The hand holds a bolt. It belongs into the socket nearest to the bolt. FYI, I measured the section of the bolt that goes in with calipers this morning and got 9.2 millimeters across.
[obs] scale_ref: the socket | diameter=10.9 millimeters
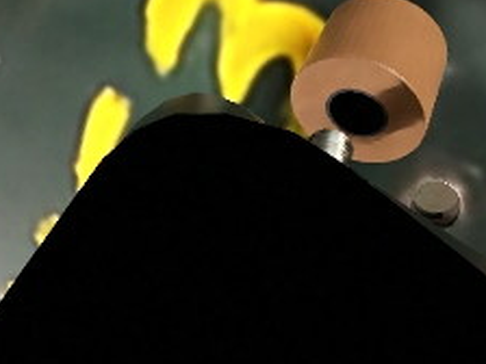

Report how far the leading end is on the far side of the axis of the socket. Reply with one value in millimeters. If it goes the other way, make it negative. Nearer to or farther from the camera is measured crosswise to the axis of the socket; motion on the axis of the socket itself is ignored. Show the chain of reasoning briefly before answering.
Leading end at (329, 147), socket at (356, 113)
Gap along the axis ≈ 4.1 mm
Pushed straight in, it lands at (336, 133)
Its miss has a component of 26.4 px away from the camera
Scale that way ≈ 3.47 px/mm
Offset = 26.4 / 3.47 = 7.6 mm
Answer: 7.6

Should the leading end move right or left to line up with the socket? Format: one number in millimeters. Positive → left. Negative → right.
-2.1

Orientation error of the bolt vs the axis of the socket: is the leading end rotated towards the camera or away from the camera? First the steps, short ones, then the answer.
If it were straight, the bolt would be seen about 50° from end-on
It's seen about 30° from end-on
Its tail end leans 50 - 30 = 20° towards the camera, so its leading end points away from the camera
Answer: Away

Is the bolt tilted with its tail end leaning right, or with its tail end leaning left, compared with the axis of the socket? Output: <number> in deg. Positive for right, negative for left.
7

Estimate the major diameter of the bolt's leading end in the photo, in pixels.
48 px

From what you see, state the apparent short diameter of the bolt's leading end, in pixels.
40 px
